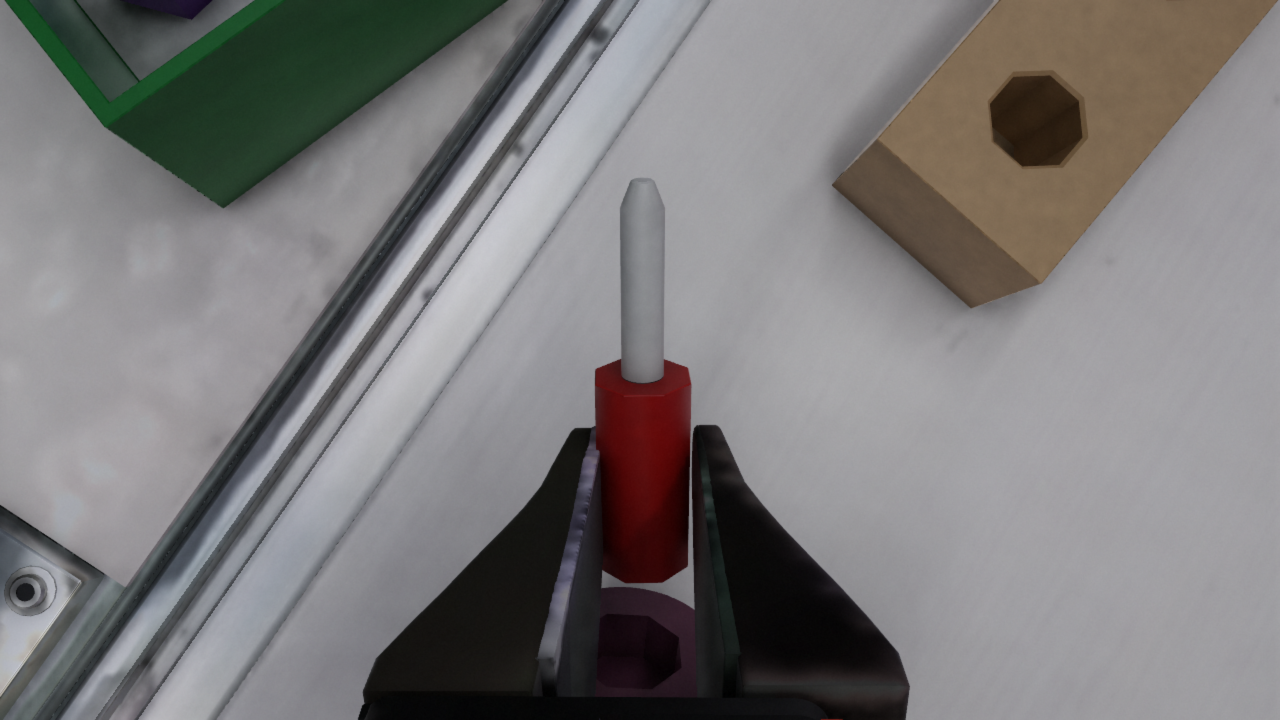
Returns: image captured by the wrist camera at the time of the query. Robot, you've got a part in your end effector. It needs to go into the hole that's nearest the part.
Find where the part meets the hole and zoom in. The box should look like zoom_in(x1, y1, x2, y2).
zoom_in(390, 20, 1090, 720)
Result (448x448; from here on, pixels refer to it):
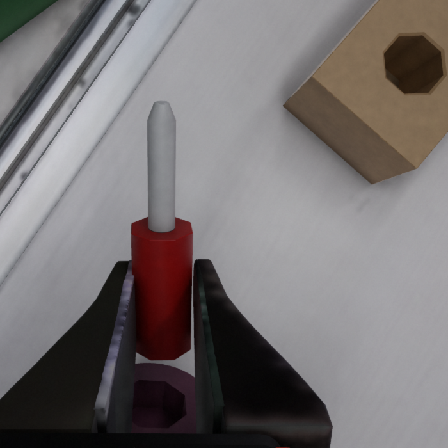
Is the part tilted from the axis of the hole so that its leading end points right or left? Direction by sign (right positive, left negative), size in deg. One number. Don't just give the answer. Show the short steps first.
Leading end at x=161, y=344
50 mm back along its center line: x=161, y=198
If it were straight, that would be at x=177, y=202
The difference has a component of 16.1 px left
At about 3.48 px/mm, that's 16.1 / 3.48 = 4.6 mm
Its tail end leans asin(4.6 / 50) = 5° that way, so its leading end points right
Answer: 5
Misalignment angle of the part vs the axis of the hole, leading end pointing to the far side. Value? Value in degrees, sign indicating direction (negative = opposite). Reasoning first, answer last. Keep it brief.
If it were straight, the part would be seen about 53° from end-on
It's seen about 56° from end-on
Its tail end leans 56 - 53 = 3° to the far side, so its leading end points to the near side
Answer: -3
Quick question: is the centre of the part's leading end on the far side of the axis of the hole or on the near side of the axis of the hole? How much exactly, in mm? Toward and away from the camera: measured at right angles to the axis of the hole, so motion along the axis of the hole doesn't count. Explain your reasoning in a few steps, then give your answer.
Leading end at x=161, y=344, hole at x=152, y=403
Gap along the axis ≈ 28.0 mm
Pushed straight in, it lands at x=154, y=411
Its miss has a component of 7.8 px to the near side
Scale that way ≈ 2.06 px/mm
Offset = 7.8 / 2.06 = 3.8 mm
Answer: Near side, 3.8 mm
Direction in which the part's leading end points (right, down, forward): [0.00, 0.92, 0.38]
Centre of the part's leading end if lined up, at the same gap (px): x=159, y=336
